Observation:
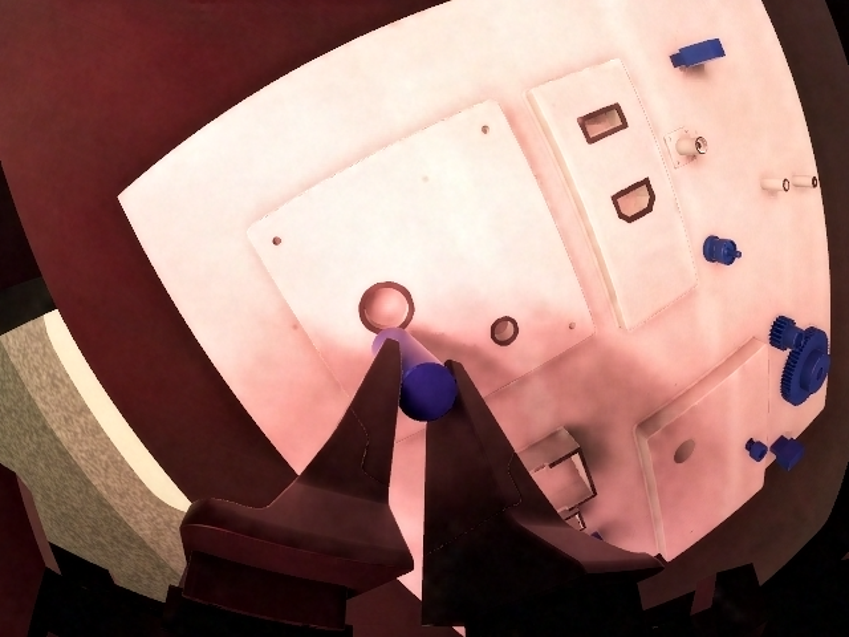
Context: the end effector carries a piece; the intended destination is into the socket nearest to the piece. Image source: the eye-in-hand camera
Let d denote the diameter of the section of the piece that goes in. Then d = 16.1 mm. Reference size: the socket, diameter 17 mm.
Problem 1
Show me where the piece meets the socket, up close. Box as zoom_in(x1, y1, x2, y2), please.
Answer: zoom_in(290, 280, 500, 490)
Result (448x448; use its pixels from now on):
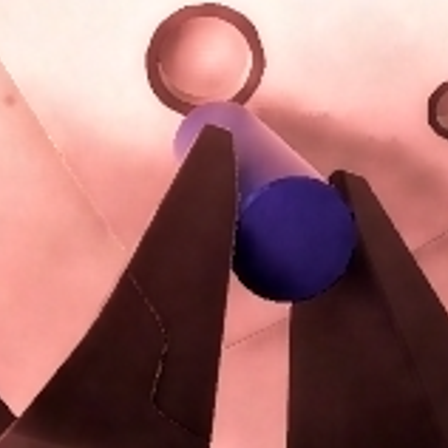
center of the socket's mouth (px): x=205, y=62
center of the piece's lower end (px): x=219, y=146
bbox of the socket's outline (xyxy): [158, 16, 251, 107]
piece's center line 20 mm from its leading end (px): x=243, y=176
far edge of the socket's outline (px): x=211, y=107
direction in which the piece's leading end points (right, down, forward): [-0.25, -0.15, 0.96]
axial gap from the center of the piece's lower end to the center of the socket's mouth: 13.1 mm
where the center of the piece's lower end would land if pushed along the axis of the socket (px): x=215, y=121
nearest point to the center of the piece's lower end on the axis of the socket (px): x=207, y=82

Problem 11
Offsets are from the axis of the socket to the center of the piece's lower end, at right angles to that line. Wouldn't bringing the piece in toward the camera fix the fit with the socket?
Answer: Yes

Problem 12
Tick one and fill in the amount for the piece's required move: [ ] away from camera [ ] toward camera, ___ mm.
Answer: Toward camera, 11.5 mm

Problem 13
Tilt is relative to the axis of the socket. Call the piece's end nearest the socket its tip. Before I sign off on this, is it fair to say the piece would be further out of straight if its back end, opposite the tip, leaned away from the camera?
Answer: No

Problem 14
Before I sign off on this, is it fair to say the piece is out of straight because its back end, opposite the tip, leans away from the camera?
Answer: No

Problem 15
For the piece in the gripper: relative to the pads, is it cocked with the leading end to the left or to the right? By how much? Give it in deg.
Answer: 1 deg right

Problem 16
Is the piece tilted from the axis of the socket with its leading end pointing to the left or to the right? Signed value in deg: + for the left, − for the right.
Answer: 8

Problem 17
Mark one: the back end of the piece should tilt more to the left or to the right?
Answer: left
